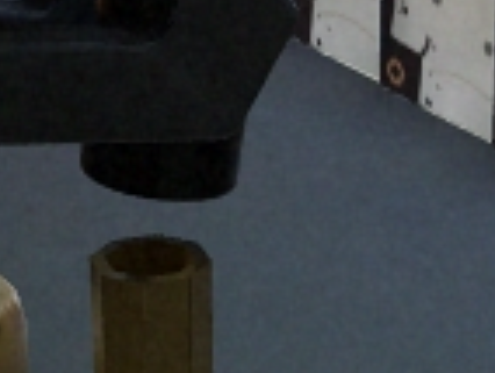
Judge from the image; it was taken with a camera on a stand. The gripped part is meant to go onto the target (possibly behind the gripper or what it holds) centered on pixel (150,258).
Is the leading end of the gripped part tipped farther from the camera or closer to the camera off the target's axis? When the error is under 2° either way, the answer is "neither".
closer

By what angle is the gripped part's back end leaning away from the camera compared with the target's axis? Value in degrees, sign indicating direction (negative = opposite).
5

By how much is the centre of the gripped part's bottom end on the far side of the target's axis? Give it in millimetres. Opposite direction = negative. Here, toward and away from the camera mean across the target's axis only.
6.4

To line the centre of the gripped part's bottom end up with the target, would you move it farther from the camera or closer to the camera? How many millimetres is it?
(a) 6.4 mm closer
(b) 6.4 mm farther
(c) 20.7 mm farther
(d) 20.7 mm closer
a

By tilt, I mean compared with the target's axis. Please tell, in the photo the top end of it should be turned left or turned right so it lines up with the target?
left

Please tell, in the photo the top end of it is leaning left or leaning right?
right
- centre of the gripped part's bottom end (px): [158, 179]
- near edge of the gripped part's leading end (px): [160, 204]
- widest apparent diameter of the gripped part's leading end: 159 px
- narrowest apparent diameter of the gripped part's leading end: 48 px
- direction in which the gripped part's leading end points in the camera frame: [-0.15, 0.93, 0.35]

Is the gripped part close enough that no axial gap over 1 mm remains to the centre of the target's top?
no
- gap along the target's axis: 5.7 mm
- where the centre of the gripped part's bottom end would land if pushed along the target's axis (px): [159, 232]
